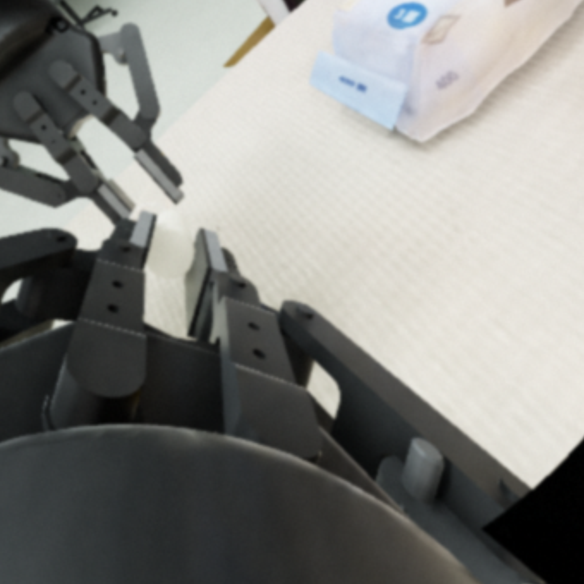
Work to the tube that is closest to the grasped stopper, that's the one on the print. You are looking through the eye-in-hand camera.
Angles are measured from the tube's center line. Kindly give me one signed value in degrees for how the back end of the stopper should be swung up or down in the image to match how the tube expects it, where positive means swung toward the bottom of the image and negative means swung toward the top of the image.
-6°
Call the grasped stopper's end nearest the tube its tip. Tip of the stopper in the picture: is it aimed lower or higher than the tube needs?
higher
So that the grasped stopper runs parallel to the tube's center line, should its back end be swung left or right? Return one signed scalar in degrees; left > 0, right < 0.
-1
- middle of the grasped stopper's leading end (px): [170, 227]
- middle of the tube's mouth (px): [150, 225]
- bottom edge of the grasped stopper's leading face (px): [170, 246]
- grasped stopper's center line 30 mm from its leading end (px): [169, 253]
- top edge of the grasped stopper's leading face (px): [170, 209]
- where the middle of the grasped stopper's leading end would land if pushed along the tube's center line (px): [170, 226]
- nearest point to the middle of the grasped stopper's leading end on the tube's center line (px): [150, 226]
